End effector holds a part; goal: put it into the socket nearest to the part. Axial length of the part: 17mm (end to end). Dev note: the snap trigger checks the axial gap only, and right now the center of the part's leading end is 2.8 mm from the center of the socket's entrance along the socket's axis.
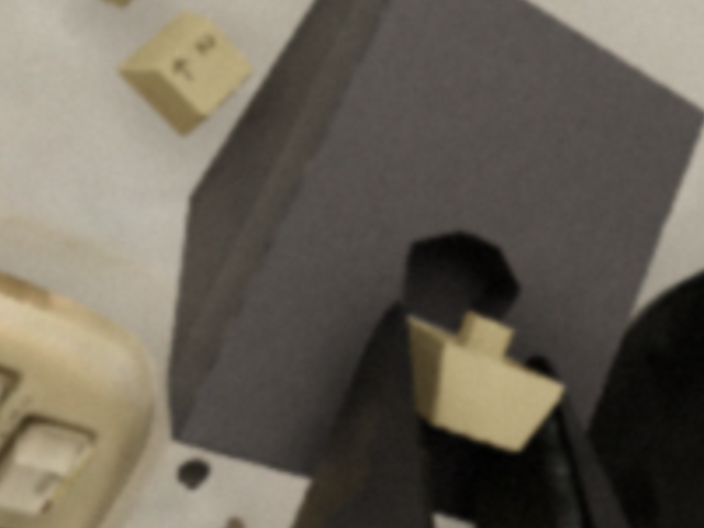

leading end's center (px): (445, 352)
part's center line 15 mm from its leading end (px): (493, 384)
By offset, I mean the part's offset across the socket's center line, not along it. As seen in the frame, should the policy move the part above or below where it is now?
Above
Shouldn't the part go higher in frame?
Yes
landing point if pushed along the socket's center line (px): (438, 346)
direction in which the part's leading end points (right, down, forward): [-0.44, 0.01, 0.90]
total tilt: 1°
